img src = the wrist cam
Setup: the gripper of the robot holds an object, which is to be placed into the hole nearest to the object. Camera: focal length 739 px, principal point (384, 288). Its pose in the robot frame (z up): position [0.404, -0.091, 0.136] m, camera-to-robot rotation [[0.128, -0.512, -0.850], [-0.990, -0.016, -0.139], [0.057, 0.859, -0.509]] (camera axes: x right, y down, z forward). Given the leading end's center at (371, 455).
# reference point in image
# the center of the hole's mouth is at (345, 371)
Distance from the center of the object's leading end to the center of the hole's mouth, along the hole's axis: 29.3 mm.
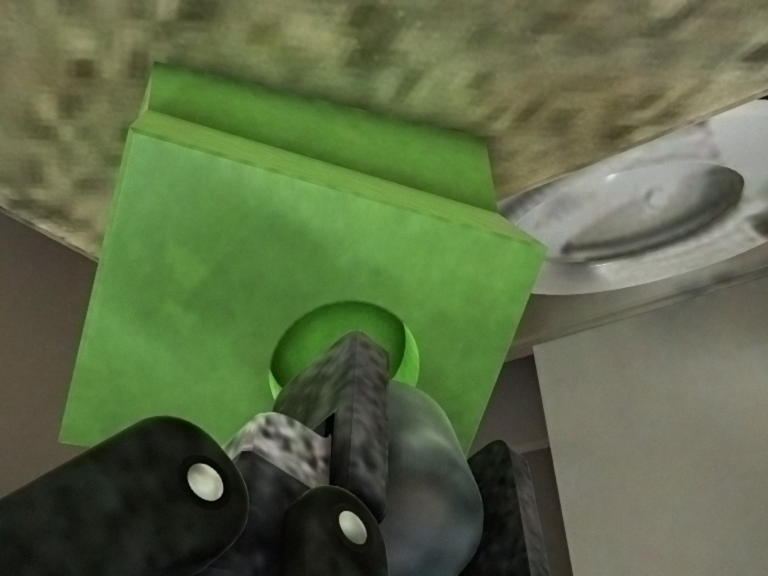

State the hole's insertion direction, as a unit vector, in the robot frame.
[-0.65, 0.07, -0.76]

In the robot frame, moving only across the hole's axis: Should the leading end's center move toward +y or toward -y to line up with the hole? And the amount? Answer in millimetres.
0 mm

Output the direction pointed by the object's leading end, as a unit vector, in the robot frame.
[-0.64, 0.01, -0.77]

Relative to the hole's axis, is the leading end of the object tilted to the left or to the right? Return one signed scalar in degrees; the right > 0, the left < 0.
4

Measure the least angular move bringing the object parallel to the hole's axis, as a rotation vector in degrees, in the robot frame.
[3, 1, -2]

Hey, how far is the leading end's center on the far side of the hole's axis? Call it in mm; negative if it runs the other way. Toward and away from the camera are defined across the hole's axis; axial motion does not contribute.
3

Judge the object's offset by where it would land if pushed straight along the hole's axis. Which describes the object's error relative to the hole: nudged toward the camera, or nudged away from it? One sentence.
It's nudged away from the camera.

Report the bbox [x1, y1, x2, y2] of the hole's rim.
[269, 300, 418, 438]

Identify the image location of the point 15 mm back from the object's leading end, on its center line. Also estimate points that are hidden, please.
(382, 507)

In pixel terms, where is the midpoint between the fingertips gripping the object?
(401, 425)

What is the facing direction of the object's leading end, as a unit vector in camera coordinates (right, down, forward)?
[-0.13, -0.34, 0.93]

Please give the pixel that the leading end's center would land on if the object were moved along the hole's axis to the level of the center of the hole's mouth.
(347, 383)

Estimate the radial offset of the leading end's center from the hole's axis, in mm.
3
